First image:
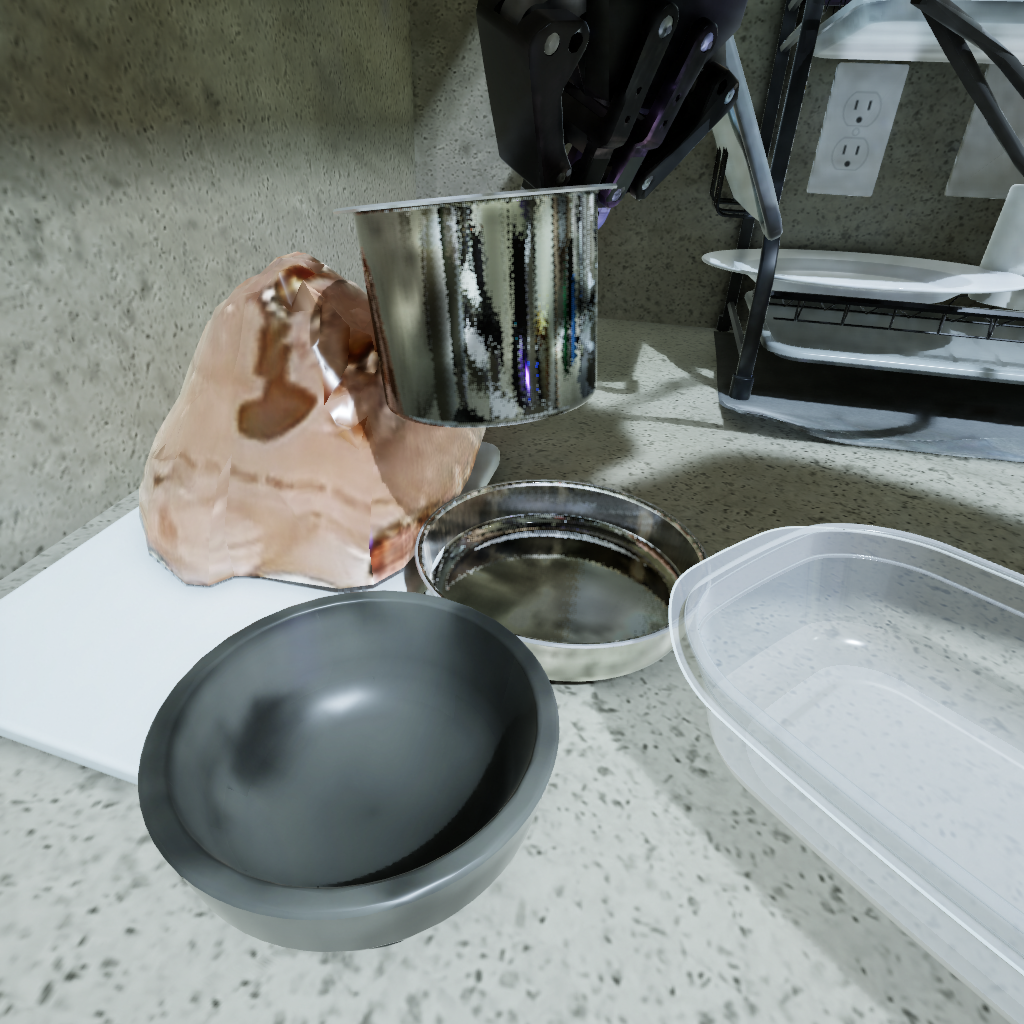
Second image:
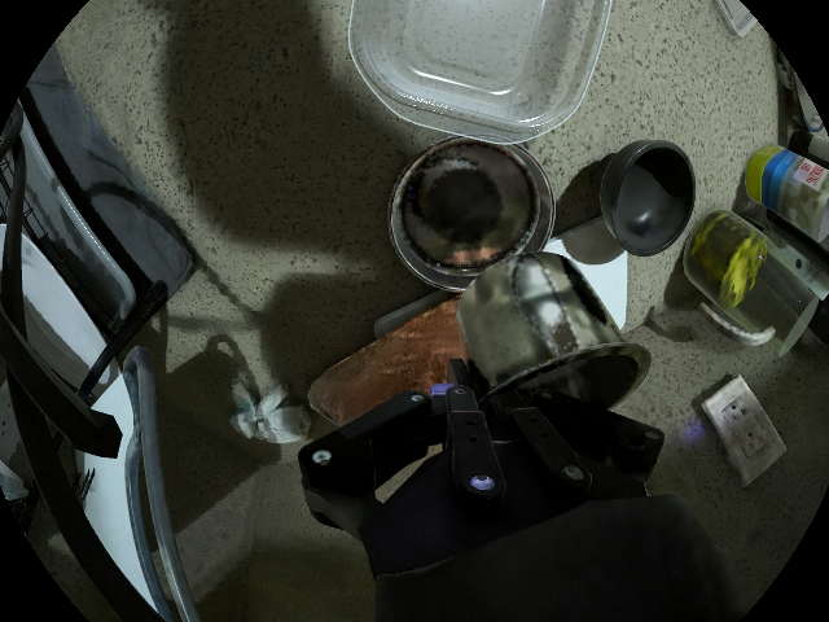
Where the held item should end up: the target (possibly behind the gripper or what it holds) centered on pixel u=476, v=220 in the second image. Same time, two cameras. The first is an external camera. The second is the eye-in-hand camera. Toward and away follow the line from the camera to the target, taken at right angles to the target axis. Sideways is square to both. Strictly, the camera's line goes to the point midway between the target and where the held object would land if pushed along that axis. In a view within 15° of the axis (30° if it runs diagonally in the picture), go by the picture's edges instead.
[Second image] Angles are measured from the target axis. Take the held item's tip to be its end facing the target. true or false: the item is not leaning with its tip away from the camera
true
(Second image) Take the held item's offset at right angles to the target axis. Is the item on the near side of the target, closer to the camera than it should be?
No
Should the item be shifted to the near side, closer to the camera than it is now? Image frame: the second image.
Yes
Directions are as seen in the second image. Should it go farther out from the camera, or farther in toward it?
Farther in toward the camera, 34.9 mm.
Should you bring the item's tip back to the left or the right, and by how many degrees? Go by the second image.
The left, 4.3°
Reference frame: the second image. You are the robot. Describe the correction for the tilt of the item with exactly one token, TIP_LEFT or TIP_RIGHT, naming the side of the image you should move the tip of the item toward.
TIP_LEFT
